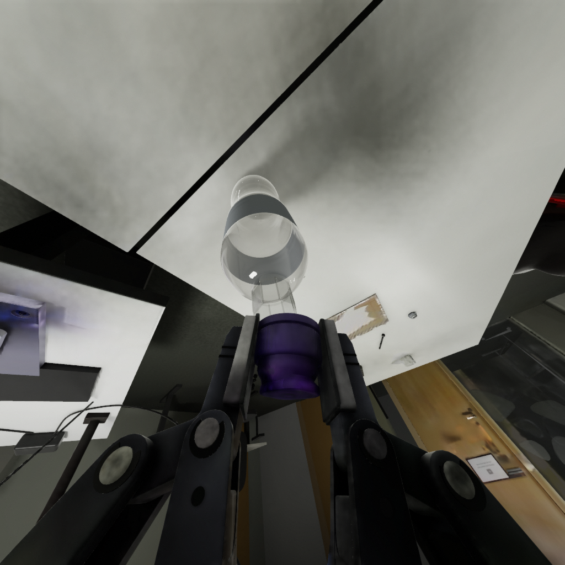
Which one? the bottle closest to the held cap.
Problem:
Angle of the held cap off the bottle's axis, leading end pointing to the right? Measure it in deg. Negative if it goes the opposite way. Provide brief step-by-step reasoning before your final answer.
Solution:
Leading end at [288, 329]
20 mm back along its center line: [287, 372]
If it were straight, that would be at [297, 369]
The difference has a component of 10.2 px to the left
At about 2.33 px/mm, that's 10.2 / 2.33 = 4.4 mm
Its back end leans asin(4.4 / 20) = 13° that way, so its leading end points to the right
=> +13

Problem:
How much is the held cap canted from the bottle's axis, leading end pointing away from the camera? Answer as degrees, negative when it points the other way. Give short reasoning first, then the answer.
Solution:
If it were straight, the held cap would be seen about 58° from end-on
It's seen about 63° from end-on
Its back end leans 63 - 58 = 5° further from the camera, so its leading end points nearer to the camera
=> -5

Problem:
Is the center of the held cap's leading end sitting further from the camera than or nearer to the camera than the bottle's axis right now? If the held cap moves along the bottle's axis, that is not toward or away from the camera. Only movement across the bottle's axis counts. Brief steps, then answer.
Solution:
Leading end at [288, 329], bottle at [276, 313]
Gap along the axis ≈ 15.1 mm
Pushed straight on, it lands at [283, 307]
Its miss has a component of 4.9 px nearer to the camera
Scale that way ≈ 1.07 px/mm
Offset = 4.9 / 1.07 = 4.6 mm
=> Nearer

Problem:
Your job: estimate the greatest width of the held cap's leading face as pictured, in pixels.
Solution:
62 px

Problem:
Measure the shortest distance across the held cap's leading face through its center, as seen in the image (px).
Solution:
30 px

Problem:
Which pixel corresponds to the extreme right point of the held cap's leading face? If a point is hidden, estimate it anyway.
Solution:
[320, 329]

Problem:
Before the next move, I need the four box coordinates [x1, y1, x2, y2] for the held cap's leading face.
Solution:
[257, 312, 319, 342]

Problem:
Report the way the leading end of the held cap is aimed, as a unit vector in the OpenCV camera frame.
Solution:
[0.04, -0.73, 0.68]

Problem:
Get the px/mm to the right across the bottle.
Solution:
1.7

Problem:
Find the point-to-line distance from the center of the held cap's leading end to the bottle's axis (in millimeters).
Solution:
6.7 mm

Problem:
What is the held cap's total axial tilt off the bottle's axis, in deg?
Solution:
13 deg
